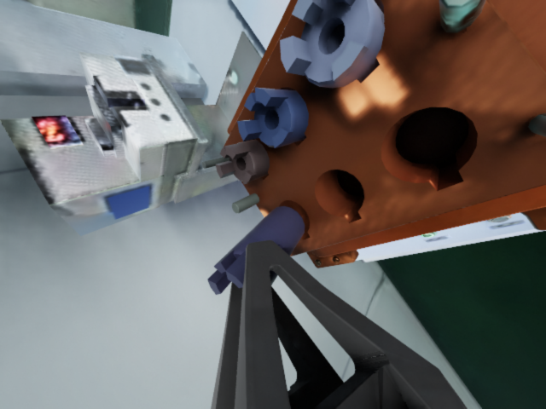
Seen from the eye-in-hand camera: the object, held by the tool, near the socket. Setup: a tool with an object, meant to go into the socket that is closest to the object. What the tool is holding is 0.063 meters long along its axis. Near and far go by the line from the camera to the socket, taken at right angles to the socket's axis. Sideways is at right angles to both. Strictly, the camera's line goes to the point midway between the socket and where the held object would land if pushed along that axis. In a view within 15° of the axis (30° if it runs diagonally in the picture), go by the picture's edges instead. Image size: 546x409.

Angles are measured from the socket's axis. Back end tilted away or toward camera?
toward
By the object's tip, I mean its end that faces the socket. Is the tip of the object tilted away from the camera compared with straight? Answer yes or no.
yes
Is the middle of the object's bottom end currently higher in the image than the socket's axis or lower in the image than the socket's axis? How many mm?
Higher, 2.1 mm
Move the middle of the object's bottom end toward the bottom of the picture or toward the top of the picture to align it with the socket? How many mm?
Down, 2.1 mm
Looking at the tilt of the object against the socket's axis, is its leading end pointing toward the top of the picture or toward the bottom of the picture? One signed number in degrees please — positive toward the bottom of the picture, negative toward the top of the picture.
-9
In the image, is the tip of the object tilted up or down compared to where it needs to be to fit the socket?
up
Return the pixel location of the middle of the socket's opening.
[294, 220]
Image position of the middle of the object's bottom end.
[286, 222]
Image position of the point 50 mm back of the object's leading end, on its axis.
[245, 272]
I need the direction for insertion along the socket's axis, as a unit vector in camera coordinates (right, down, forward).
[0.64, -0.38, 0.66]
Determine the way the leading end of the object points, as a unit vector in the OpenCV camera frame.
[0.48, -0.44, 0.76]
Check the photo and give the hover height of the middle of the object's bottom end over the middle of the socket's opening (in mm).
7.6 mm
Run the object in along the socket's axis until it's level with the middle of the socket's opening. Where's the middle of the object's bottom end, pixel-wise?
[292, 218]
